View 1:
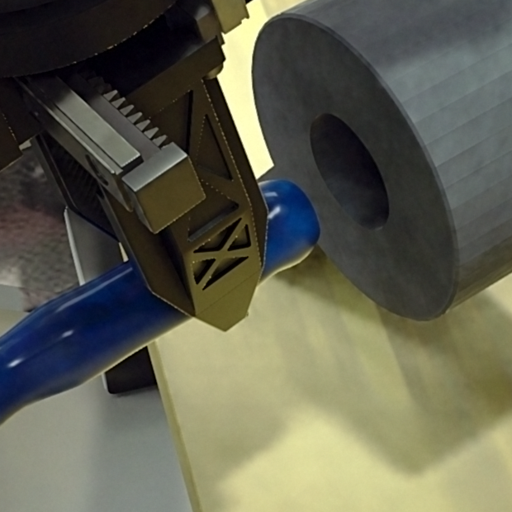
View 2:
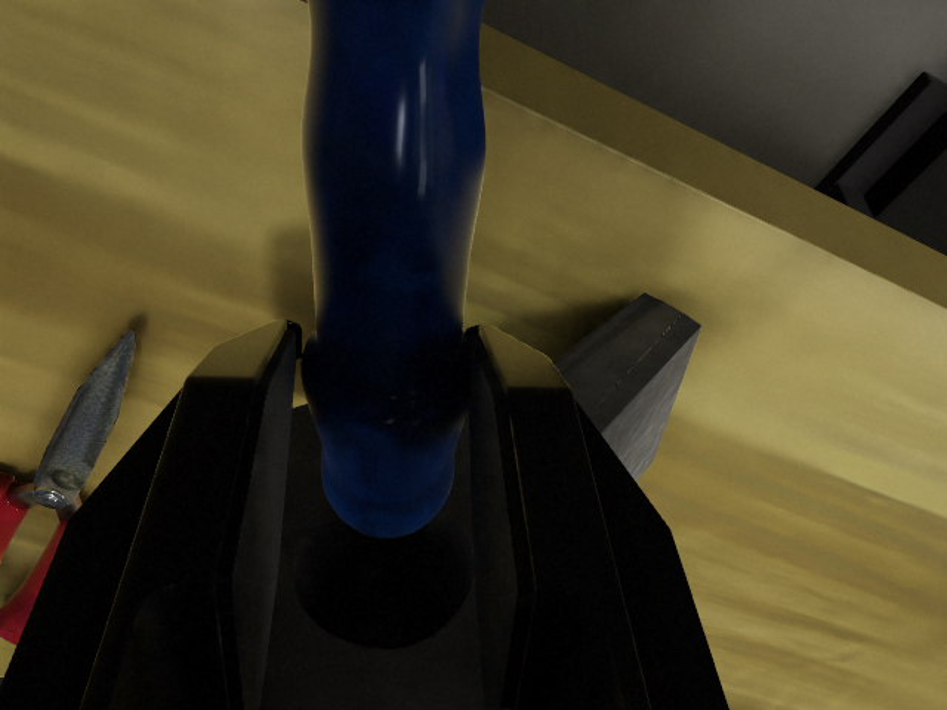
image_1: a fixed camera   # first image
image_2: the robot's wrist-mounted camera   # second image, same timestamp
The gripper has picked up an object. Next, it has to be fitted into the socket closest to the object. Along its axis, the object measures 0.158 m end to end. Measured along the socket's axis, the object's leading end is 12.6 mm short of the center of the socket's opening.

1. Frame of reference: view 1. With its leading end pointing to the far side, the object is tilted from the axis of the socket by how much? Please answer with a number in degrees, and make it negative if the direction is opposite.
0
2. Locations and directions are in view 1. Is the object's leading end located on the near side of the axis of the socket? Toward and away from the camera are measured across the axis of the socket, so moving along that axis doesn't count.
no
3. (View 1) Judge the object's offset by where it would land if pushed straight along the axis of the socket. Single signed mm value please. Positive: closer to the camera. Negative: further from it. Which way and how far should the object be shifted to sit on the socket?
2.6
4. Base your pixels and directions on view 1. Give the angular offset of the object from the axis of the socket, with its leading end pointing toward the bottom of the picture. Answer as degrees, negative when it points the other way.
0
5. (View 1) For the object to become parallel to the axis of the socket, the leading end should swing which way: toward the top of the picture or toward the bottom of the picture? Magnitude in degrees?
0 degrees
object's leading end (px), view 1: (301, 209)
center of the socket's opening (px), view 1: (348, 172)
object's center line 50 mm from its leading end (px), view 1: (102, 322)
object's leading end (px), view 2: (387, 498)
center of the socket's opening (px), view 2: (384, 564)
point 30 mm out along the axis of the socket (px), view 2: (386, 441)
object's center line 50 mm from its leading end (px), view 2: (393, 221)
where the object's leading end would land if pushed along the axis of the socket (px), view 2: (386, 545)
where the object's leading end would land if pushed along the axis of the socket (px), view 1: (349, 183)
